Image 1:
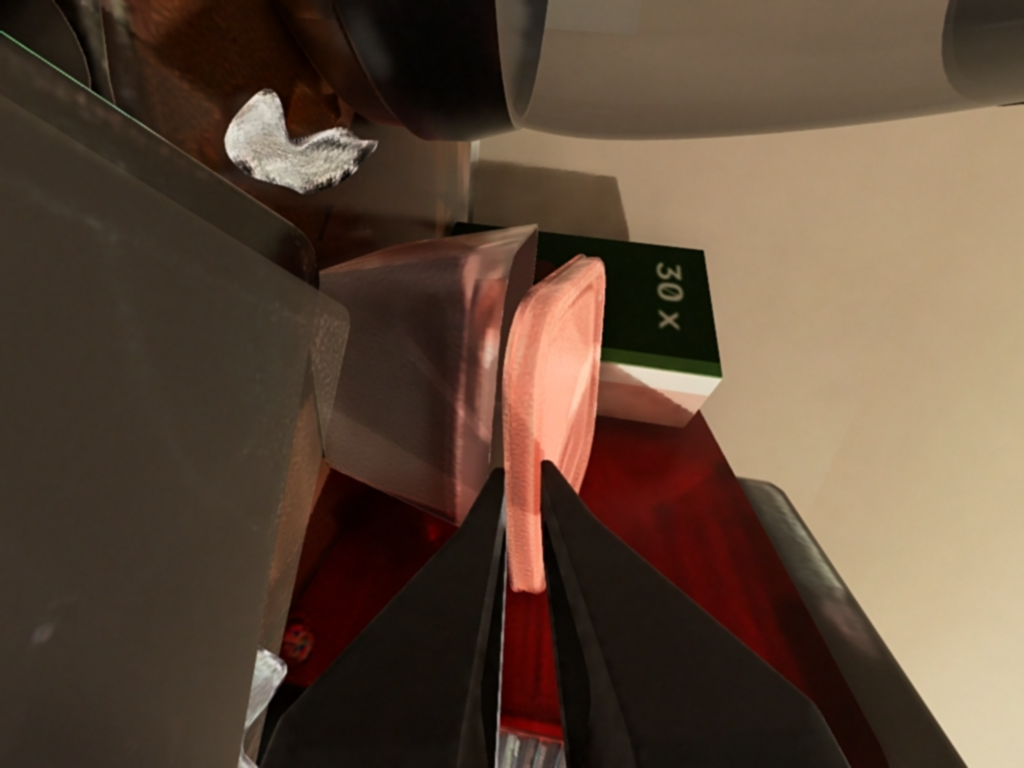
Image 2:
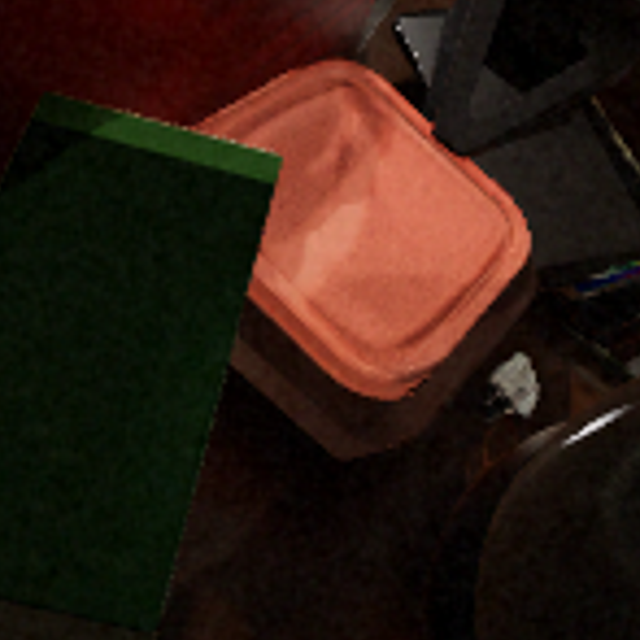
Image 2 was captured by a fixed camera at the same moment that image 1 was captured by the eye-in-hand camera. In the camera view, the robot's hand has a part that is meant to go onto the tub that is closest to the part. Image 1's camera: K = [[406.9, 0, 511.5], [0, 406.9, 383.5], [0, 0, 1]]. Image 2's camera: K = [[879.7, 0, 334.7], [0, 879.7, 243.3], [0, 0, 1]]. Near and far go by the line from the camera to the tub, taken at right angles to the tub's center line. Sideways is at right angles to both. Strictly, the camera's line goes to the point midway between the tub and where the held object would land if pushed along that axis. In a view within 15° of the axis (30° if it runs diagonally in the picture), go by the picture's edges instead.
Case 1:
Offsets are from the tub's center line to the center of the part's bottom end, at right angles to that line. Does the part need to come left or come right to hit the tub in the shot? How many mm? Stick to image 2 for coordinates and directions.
Right, 12 mm
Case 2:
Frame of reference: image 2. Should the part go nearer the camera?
Yes
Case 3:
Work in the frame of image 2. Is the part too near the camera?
No
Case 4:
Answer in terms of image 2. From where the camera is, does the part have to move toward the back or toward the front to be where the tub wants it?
front
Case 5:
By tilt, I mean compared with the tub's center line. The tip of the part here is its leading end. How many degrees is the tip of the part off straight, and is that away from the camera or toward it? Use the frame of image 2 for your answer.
10°, toward the camera
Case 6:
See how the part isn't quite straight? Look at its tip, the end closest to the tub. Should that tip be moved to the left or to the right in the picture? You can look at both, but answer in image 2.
Right
